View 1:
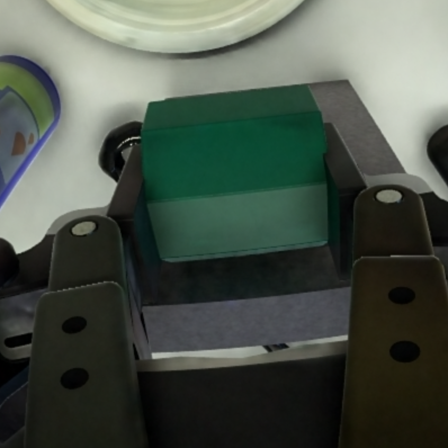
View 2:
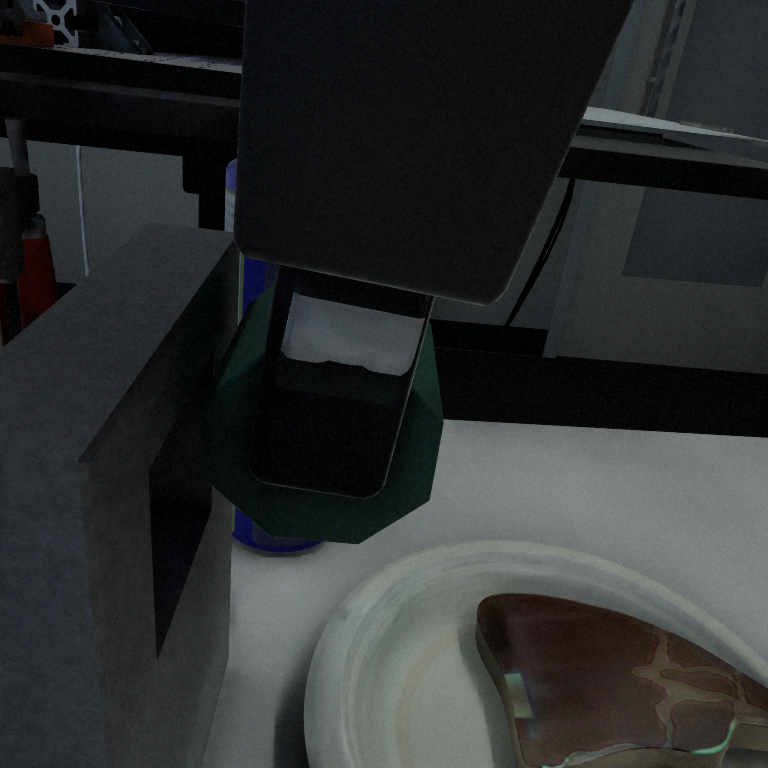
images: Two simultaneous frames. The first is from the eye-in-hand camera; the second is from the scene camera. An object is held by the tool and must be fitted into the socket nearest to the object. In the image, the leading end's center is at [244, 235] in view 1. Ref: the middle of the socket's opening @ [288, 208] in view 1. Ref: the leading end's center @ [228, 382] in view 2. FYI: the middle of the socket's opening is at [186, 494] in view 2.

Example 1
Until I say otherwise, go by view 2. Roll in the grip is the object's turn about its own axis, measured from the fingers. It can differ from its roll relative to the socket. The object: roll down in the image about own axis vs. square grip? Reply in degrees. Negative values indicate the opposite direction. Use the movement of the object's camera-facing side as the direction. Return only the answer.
+1
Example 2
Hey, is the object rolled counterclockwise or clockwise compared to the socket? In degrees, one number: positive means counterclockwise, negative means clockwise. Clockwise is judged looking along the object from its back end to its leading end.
+1
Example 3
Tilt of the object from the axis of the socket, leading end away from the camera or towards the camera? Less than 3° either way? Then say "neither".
neither
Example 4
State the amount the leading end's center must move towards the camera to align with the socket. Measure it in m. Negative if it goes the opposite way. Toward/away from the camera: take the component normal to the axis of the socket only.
+0.002
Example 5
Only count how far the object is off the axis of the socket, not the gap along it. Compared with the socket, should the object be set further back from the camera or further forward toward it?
Further forward
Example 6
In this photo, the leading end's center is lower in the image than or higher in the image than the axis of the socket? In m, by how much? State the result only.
0.021 m higher
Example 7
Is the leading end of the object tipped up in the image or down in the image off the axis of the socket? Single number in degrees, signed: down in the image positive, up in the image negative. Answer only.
+1
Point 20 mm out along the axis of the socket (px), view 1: [285, 150]
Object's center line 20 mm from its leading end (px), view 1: [237, 173]
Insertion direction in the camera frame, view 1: [0.10, 0.91, 0.41]
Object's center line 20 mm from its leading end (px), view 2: [334, 393]
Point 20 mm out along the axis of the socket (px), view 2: [297, 505]
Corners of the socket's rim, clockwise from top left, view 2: [213, 349], [211, 509], [156, 662], [148, 471]
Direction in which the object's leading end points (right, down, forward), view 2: [-0.99, -0.10, -0.05]
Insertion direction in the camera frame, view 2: [-0.99, -0.11, -0.05]
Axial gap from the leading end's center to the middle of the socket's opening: 0.004 m
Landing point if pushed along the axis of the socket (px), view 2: [204, 380]
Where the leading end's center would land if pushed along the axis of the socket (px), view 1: [245, 248]
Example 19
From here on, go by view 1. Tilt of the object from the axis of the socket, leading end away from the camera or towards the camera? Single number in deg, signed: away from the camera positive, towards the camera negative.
+1
